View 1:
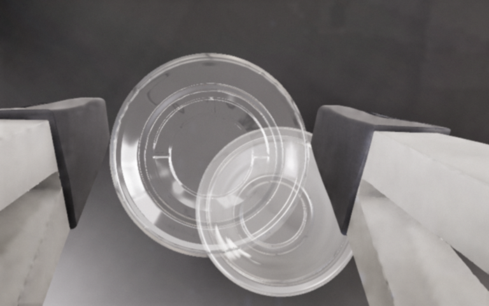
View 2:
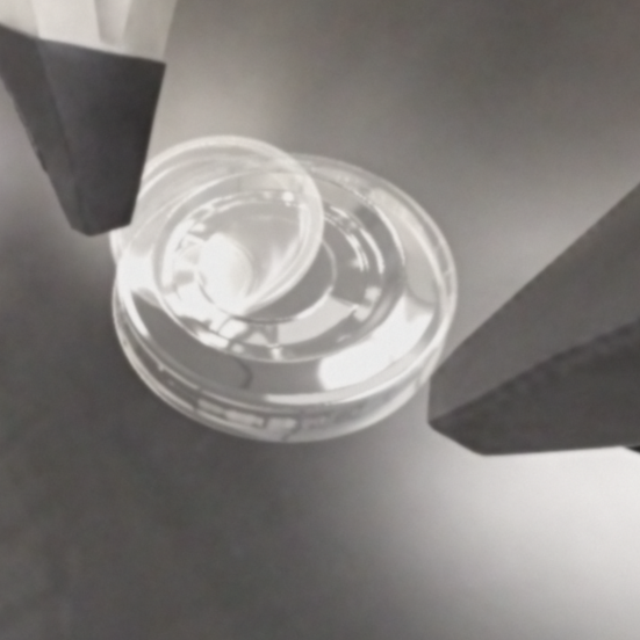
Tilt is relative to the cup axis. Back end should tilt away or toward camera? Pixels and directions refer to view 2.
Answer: toward
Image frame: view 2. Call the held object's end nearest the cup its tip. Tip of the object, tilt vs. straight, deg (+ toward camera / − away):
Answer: 11°
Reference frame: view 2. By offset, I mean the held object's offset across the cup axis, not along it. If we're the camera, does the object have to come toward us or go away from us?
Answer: away from us
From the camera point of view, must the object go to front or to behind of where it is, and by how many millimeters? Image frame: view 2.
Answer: To behind, 19 mm
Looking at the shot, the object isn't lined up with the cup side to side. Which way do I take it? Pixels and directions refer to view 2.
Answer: Left
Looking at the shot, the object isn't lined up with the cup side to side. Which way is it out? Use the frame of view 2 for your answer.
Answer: Right
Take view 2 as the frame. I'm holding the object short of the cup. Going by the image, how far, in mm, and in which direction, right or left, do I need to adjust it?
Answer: 10 mm, left
